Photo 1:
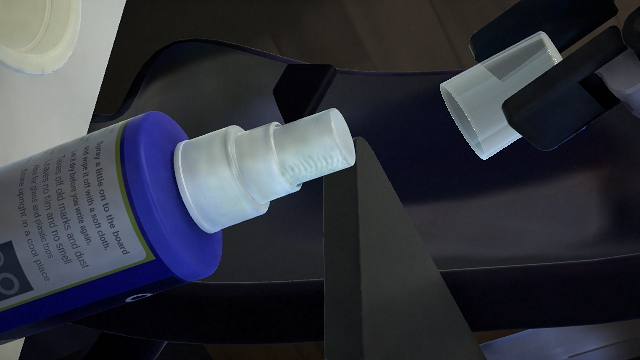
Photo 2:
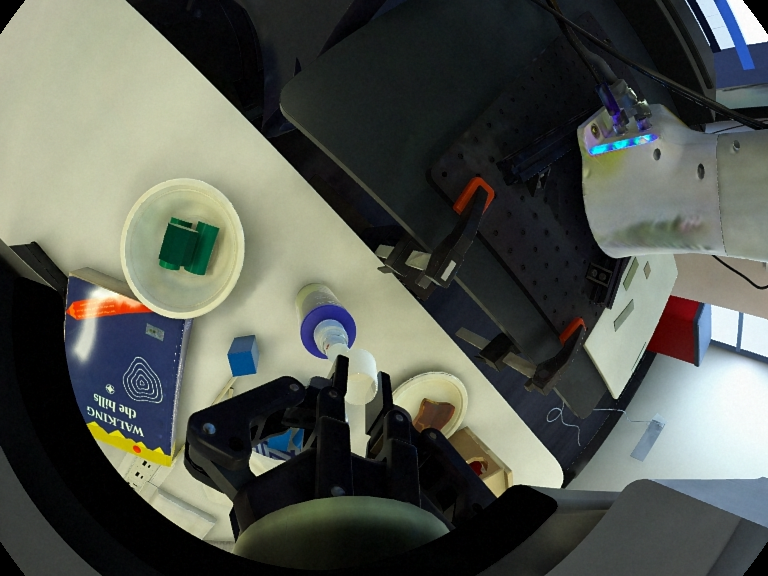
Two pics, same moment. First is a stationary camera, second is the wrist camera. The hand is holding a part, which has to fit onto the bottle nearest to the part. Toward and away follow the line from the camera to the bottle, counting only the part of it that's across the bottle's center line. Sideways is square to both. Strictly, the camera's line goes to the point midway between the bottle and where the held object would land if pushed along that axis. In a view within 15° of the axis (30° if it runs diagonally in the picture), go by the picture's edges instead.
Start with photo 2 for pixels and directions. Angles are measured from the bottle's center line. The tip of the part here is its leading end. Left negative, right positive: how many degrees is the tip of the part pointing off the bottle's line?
10°
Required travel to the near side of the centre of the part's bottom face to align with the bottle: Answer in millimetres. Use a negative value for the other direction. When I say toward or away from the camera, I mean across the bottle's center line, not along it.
-0.8
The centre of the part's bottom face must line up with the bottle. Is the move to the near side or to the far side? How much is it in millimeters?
0.8 mm to the far side
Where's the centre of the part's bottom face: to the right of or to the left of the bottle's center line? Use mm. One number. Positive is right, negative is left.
7.6
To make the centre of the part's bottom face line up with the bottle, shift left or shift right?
Left
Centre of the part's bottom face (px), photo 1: (462,122)
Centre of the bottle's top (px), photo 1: (344,136)
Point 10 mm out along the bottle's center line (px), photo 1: (377,124)
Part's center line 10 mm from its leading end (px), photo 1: (493,103)
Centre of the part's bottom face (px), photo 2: (357,365)
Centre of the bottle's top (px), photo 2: (338,353)
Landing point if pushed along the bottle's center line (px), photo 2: (347,348)
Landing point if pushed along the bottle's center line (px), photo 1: (355,159)
